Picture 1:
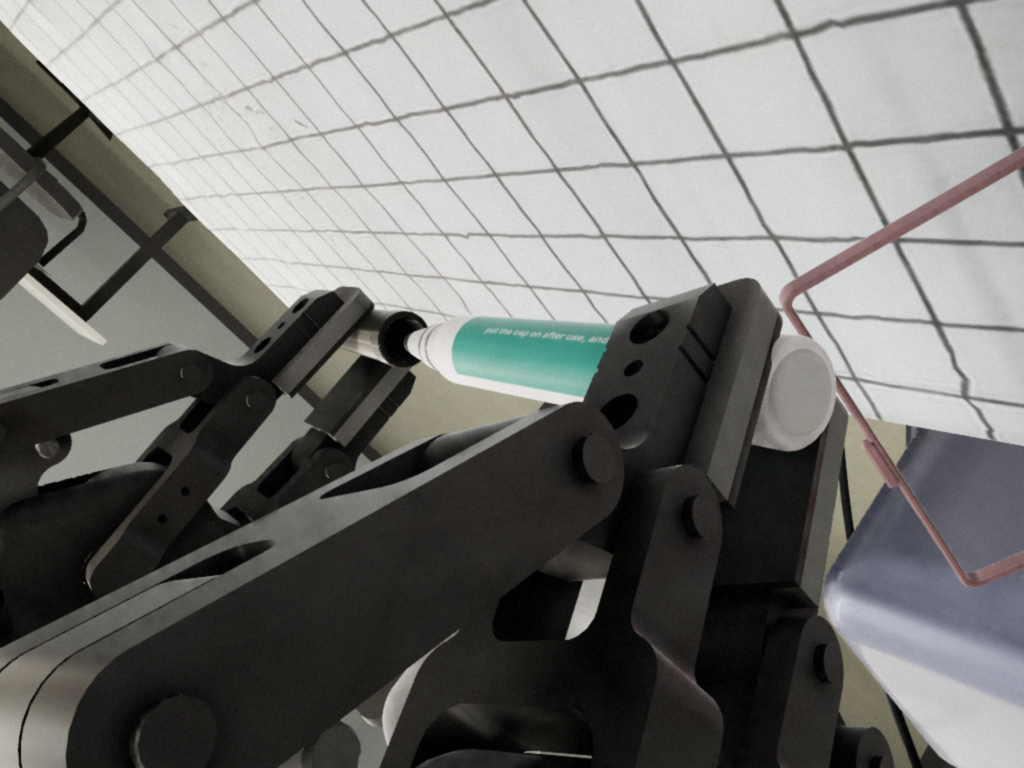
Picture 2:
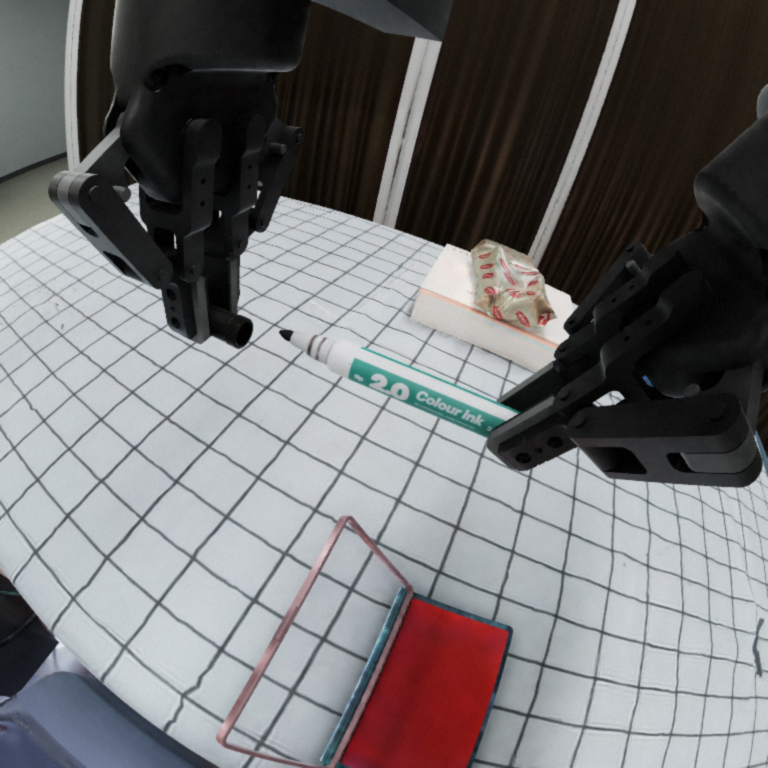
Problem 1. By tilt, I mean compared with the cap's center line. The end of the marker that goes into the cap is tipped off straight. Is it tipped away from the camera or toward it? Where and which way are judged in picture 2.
toward
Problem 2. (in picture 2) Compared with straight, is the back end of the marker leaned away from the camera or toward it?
Away from the camera
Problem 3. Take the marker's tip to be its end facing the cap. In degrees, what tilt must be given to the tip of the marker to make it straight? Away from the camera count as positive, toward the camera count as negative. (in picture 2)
+1.7°
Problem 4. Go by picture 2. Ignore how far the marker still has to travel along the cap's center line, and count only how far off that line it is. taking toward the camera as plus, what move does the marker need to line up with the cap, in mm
+1.4 mm
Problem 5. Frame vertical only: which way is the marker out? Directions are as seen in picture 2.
Toward the top
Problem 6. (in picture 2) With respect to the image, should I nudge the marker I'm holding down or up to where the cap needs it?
down
